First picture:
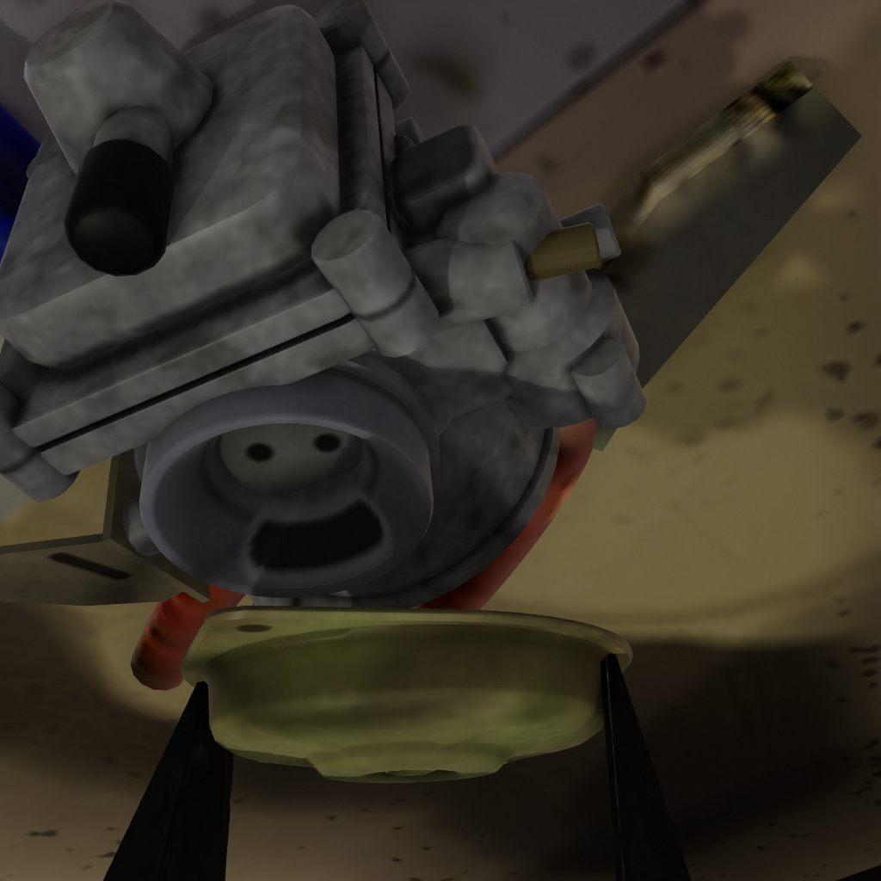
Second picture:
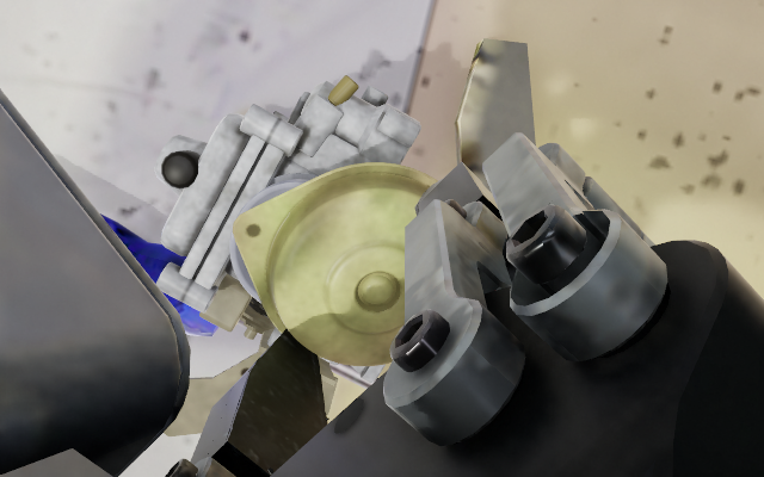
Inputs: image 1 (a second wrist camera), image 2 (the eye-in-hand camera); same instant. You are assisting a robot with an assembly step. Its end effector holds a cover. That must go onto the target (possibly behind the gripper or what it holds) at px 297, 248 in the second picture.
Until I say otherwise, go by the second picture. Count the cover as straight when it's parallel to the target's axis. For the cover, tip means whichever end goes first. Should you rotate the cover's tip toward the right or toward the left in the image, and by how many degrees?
Toward the right, 9°

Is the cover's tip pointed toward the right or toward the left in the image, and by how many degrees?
Toward the left, 9°

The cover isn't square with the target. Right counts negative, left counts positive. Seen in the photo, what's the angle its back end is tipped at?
-9°

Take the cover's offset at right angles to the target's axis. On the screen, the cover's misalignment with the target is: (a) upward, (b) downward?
(b) downward

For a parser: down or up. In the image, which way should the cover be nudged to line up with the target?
up

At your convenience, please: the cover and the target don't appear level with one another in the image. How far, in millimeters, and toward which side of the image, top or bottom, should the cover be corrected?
Toward the top, 2.7 mm

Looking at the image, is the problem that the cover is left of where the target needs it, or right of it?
It's right of it.

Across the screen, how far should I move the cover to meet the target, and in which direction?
17.9 mm to the left

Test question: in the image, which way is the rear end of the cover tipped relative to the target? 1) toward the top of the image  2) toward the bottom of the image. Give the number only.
2

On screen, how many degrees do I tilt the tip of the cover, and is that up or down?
17°, down
